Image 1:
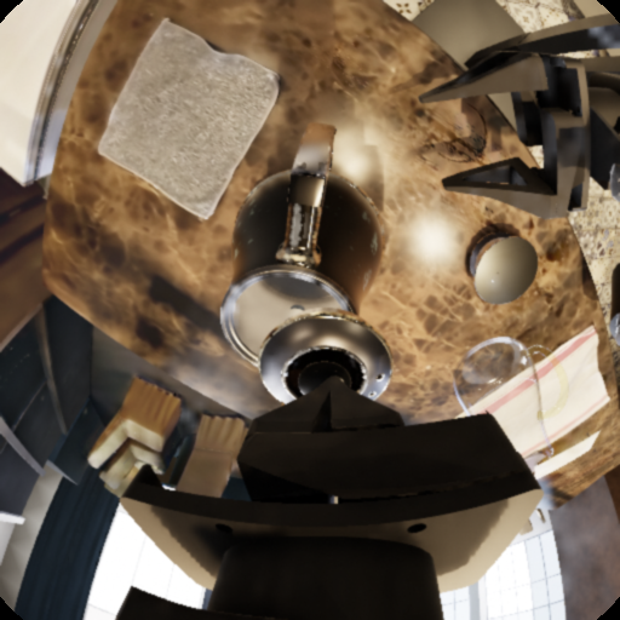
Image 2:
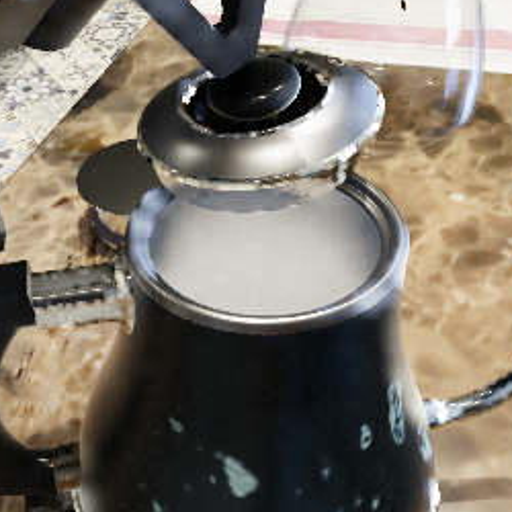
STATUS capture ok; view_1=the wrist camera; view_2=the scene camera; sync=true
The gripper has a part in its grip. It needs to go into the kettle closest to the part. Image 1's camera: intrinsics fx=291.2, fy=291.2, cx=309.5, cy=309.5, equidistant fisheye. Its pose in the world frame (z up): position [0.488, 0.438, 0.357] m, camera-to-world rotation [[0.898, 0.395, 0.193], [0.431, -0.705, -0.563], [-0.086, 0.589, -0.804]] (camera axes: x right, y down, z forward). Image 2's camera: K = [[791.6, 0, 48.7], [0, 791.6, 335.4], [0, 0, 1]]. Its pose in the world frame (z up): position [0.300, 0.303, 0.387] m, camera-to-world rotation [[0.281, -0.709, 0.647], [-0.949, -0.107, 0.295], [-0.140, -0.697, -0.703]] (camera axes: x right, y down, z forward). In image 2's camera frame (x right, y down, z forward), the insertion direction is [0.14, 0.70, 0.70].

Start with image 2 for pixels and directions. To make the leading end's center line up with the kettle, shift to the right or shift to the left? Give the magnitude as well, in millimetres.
Right, 2.8 mm

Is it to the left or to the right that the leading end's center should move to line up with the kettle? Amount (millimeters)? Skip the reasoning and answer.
Right, 2.8 mm

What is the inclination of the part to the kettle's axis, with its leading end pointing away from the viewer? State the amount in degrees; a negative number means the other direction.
1

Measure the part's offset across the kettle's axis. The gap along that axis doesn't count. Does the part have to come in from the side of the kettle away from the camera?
Yes
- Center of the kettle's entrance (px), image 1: [287, 331]
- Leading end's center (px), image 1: [325, 355]
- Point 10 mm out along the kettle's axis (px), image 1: [285, 342]
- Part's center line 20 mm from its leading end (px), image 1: [324, 378]
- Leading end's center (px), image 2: [257, 150]
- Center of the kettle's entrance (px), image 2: [261, 227]
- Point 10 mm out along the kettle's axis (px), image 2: [262, 203]
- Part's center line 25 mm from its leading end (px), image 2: [252, 84]
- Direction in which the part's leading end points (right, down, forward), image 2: [0.24, 0.68, 0.69]
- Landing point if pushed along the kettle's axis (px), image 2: [255, 181]
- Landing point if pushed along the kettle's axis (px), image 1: [326, 341]

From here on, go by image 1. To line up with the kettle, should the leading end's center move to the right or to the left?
Left

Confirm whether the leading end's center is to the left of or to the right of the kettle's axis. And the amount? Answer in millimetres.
Right, 26.1 mm
